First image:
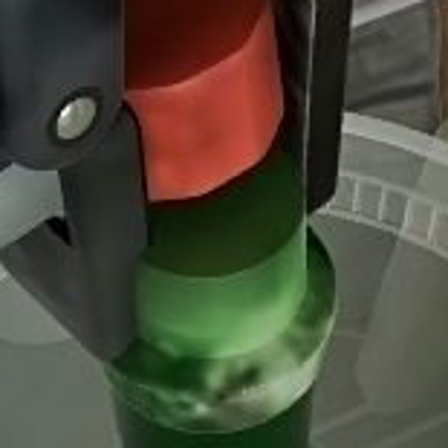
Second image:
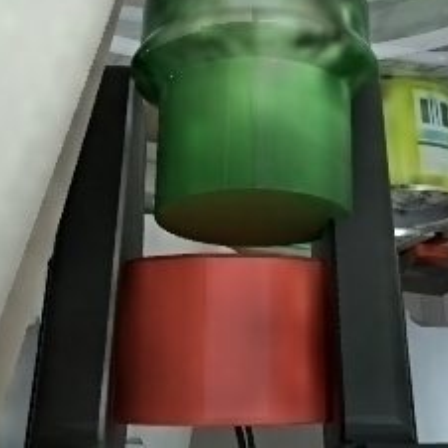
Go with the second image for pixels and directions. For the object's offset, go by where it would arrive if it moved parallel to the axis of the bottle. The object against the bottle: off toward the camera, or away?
away
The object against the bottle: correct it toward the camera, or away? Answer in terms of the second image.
toward the camera
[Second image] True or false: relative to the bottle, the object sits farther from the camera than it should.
True
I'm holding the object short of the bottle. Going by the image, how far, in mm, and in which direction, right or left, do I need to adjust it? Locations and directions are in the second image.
3 mm, right
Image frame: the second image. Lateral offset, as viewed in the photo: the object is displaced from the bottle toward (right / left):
Left
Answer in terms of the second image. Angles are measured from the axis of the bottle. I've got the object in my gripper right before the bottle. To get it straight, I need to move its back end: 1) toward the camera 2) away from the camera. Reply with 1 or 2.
1
